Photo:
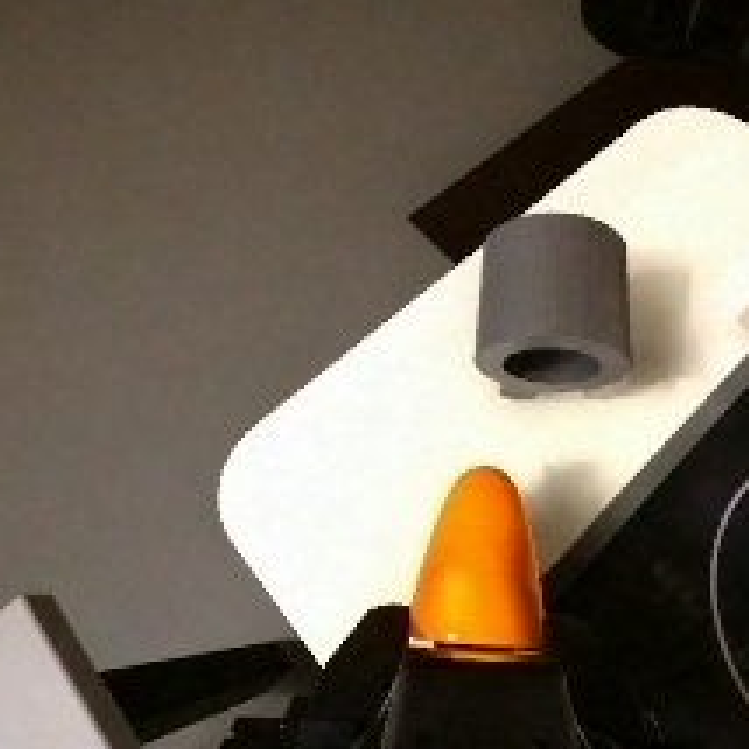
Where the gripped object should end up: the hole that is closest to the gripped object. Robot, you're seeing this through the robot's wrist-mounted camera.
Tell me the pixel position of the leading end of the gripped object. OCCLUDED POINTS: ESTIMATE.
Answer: (486, 466)
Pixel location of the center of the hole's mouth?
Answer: (552, 367)
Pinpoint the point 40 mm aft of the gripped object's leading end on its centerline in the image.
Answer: (476, 615)
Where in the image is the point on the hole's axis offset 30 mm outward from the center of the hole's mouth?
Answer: (550, 459)
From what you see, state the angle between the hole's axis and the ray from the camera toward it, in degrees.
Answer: 69°
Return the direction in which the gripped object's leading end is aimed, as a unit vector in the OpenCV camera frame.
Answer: [0.06, -0.89, 0.45]
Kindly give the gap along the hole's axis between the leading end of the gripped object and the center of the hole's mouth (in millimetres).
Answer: 34 mm
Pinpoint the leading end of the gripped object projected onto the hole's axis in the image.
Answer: (550, 471)
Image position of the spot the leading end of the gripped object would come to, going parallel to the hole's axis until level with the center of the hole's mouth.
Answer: (493, 361)
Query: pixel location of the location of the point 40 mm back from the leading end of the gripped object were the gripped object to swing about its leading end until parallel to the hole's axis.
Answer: (477, 615)
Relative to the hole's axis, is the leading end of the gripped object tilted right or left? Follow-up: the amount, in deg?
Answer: 0°
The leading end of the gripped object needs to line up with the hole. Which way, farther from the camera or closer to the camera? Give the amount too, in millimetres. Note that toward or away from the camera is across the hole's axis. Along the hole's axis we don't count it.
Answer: Can't tell exactly from this view: probably between 3 mm closer and 11 mm farther. I'd look again from closer, or from another side.
